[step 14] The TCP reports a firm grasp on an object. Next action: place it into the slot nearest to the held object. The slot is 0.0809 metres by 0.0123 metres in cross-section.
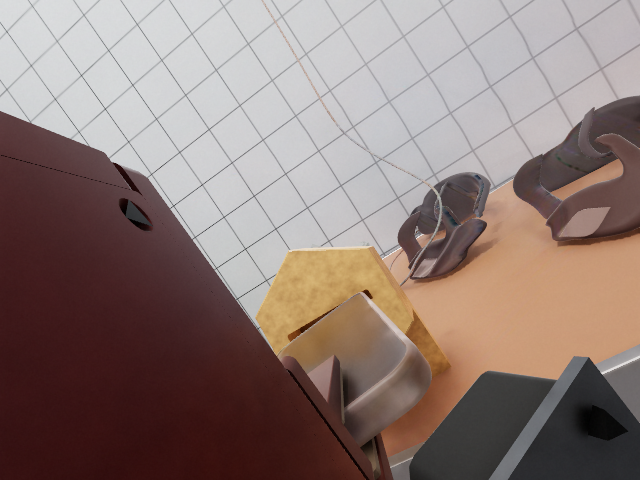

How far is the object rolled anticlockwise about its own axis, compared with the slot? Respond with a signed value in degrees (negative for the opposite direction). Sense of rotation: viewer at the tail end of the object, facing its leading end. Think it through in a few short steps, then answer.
Across its leading end, its midline runs from (289, 351) to (357, 300)
Matched to the slot, that would run from (287, 348) to (359, 303)
So it's rolled about 5° anticlockwise
So: +5
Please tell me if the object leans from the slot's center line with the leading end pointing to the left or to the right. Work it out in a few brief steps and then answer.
Leading end at (323, 325)
50 mm back along its center line: (323, 343)
If it were straight, that would be at (304, 346)
The difference has a component of 17.6 px to the right
At about 1.56 px/mm, that's 17.6 / 1.56 = 11.3 mm
Its tail end leans asin(11.3 / 50) = 13° that way, so its leading end points to the left
So: Left
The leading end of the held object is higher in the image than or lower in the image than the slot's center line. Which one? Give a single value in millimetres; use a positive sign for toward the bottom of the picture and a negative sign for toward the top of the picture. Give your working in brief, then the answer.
Leading end at (323, 325), slot at (329, 319)
Gap along the axis ≈ 19.7 mm
Pushed straight in, it lands at (329, 319)
Its miss has a component of 0.4 px toward the bottom of the picture
Scale that way ≈ 1.21 px/mm
Offset = 0.4 / 1.21 = 0.3 mm
So: +0.3
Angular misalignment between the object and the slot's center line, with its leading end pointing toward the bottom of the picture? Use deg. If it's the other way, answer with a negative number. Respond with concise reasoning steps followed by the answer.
Leading end at (323, 325)
50 mm back along its center line: (323, 343)
If it were straight, that would be at (304, 346)
The difference has a component of 4.0 px toward the top of the picture
At about 1.6 px/mm, that's 4.0 / 1.6 = 2.5 mm
Its tail end leans asin(2.5 / 50) = 3° that way, so its leading end points toward the bottom of the picture
So: +3
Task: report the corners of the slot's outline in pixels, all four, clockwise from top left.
(286, 335), (367, 288), (375, 301), (294, 348)
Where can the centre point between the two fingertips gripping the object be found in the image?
(328, 400)
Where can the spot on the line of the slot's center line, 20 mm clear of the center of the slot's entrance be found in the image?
(323, 325)
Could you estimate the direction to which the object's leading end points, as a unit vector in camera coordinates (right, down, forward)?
[0.02, 0.04, 1.00]
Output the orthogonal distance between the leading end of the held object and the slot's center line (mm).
0.5 mm
